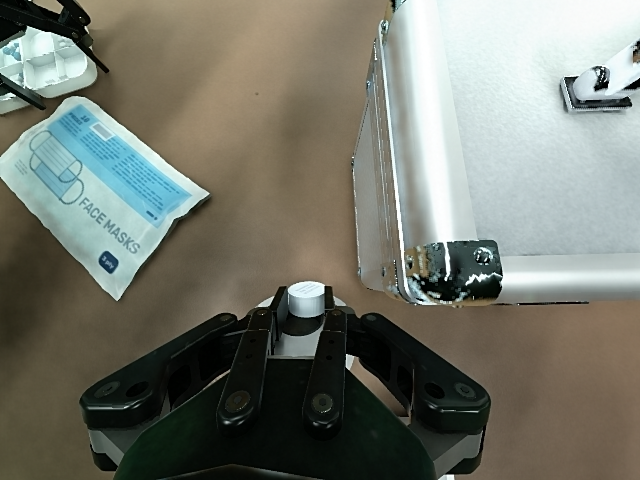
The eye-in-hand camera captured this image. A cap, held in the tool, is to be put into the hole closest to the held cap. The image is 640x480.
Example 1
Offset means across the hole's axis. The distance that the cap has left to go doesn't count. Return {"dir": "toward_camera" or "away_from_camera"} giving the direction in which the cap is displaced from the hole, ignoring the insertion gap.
{"dir": "away_from_camera"}

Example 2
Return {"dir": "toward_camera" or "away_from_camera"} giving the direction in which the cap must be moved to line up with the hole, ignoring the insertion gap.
{"dir": "toward_camera"}

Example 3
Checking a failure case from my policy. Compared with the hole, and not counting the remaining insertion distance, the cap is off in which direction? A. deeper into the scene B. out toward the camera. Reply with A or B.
A

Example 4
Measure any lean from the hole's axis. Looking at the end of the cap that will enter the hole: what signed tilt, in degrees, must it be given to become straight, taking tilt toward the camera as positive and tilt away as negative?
-8°

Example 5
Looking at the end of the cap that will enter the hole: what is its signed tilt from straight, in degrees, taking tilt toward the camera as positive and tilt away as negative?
8°

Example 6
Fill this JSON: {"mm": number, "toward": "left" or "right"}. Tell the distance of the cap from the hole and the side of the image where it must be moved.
{"mm": 6.6, "toward": "left"}

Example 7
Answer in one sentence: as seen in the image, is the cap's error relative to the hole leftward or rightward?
Its error is rightward.
